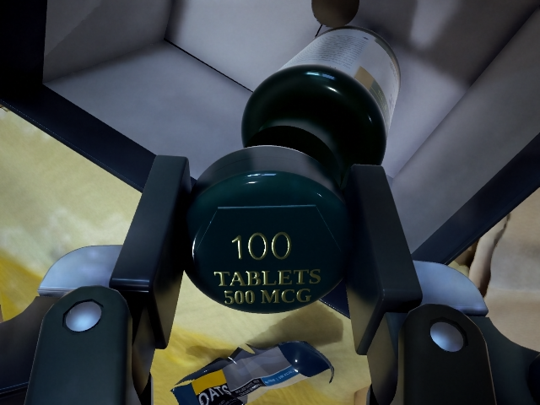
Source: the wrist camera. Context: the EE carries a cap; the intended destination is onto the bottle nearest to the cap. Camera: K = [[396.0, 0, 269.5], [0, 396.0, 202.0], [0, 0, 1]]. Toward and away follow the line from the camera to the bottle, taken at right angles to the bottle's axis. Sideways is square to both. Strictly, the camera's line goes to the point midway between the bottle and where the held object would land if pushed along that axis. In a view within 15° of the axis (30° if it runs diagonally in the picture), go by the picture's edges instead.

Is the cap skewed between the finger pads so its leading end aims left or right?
left

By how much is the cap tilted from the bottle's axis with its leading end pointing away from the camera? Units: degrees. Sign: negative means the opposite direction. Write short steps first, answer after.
Leading end at [266, 215]
10 mm back along its center line: [267, 240]
If it were straight, that would be at [251, 239]
The difference has a component of 5.5 px closer to the camera
At about 3.16 px/mm, that's 5.5 / 3.16 = 1.7 mm
Its back end leans asin(1.7 / 10) = 10° that way, so its leading end points farther from the camera
Final answer: +10

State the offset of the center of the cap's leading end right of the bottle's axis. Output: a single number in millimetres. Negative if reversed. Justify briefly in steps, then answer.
Leading end at [266, 215], bottle at [288, 175]
Gap along the axis ≈ 21.1 mm
Pushed straight on, it lands at [290, 176]
Its miss has a component of 2.0 px right
Scale that way ≈ 3.4 px/mm
Offset = 2.0 / 3.4 = 0.6 mm
Final answer: +0.6

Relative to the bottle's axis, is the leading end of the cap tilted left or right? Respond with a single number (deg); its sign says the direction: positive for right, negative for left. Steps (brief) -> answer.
Leading end at [266, 215]
10 mm back along its center line: [267, 240]
If it were straight, that would be at [251, 239]
The difference has a component of 13.4 px right
At about 4.32 px/mm, that's 13.4 / 4.32 = 3.1 mm
Its back end leans asin(3.1 / 10) = 18° that way, so its leading end points left
Final answer: -18
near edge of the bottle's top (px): [313, 133]
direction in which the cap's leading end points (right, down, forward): [-0.03, -0.53, 0.85]
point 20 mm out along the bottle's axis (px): [265, 211]
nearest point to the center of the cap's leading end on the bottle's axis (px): [264, 214]
